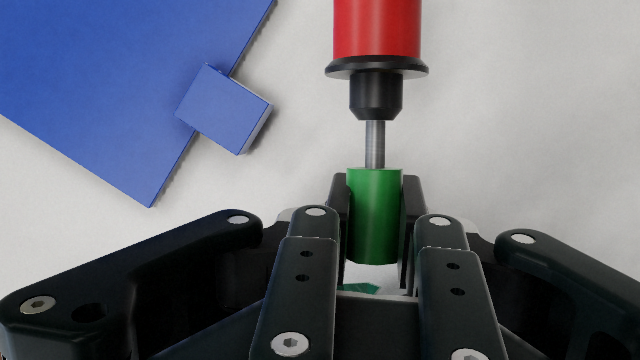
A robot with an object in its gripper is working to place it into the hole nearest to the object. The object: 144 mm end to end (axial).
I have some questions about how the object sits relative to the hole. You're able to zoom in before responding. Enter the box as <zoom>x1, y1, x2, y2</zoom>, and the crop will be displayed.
<zoom>270, 80, 530, 340</zoom>
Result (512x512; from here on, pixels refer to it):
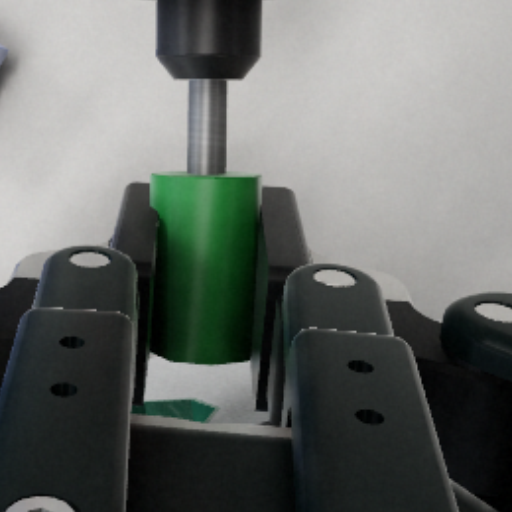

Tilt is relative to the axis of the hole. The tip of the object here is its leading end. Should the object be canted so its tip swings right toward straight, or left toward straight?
Right

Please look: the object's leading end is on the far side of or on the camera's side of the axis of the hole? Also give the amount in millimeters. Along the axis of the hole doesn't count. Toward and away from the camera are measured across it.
4.6 mm to the camera's side

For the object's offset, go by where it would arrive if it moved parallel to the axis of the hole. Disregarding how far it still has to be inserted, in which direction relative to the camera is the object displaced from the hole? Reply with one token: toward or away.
toward

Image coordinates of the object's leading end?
(203, 352)

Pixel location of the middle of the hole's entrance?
(149, 419)

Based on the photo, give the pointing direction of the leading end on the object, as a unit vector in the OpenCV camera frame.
[-0.01, 1.00, 0.08]

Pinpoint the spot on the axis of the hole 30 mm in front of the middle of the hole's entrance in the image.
(120, 236)

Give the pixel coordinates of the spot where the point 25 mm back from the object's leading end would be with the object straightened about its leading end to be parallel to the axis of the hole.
(179, 194)

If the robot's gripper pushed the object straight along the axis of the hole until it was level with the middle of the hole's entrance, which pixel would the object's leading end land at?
(213, 417)

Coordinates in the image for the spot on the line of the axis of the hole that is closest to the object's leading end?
(139, 355)
